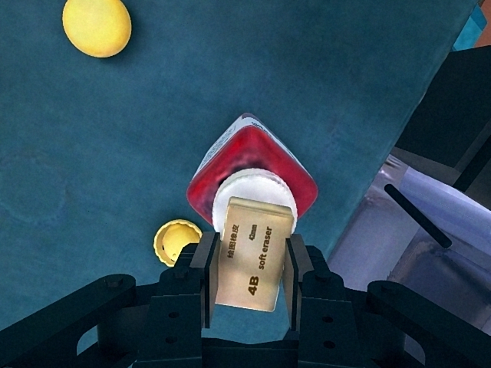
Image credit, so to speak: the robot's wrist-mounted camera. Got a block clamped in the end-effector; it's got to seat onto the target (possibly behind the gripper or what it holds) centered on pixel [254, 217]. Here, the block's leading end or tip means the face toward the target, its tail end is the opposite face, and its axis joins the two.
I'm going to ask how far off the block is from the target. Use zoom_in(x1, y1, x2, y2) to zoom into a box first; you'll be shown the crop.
zoom_in(130, 120, 360, 350)
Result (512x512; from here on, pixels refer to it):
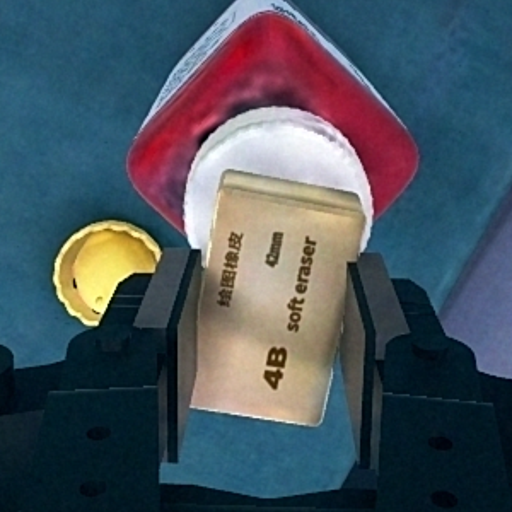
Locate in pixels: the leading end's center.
(271, 285)
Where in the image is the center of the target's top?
(278, 217)
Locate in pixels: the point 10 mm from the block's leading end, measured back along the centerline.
(271, 307)
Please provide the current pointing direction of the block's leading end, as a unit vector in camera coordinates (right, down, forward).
[0.02, -0.24, 0.97]
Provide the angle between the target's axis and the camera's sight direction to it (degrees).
19
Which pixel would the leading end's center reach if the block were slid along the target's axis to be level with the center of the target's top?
(270, 260)
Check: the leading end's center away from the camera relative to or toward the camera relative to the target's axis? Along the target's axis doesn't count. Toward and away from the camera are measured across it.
Away
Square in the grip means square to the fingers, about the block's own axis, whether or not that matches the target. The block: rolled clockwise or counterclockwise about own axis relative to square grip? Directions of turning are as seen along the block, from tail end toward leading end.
Clockwise
